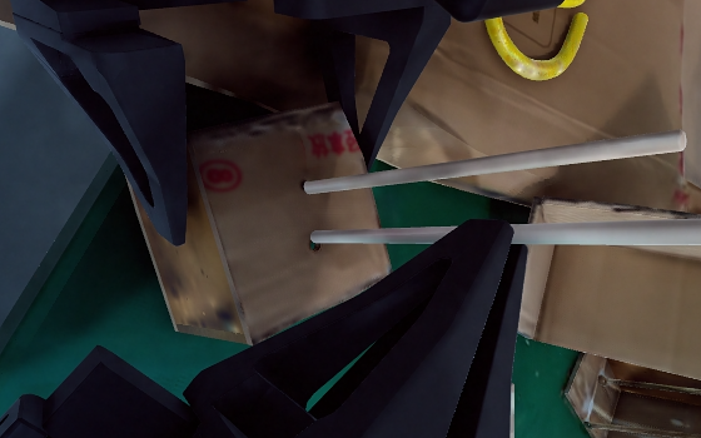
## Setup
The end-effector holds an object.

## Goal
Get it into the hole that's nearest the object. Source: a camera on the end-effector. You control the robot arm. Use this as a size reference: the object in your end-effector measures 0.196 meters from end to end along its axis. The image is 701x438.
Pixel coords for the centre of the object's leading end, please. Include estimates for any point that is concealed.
[315, 236]

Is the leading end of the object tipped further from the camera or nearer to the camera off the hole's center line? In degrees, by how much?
7 degrees further

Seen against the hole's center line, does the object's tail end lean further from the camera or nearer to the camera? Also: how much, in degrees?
7 degrees nearer

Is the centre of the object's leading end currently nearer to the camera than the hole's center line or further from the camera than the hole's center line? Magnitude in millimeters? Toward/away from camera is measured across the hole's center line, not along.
0.8 mm nearer

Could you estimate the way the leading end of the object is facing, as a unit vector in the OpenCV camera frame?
[-0.57, 0.04, 0.82]

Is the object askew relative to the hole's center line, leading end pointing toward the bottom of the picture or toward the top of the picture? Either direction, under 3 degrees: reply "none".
none

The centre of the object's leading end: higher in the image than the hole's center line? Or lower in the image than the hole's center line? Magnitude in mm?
3.3 mm higher

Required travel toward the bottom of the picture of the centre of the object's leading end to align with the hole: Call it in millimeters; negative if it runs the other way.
3.3

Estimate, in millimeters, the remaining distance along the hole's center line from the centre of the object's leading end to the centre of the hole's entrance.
0.8 mm

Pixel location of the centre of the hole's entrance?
[315, 245]

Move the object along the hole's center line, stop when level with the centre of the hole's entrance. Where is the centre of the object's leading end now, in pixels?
[313, 236]

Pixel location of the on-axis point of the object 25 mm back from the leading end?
[347, 236]
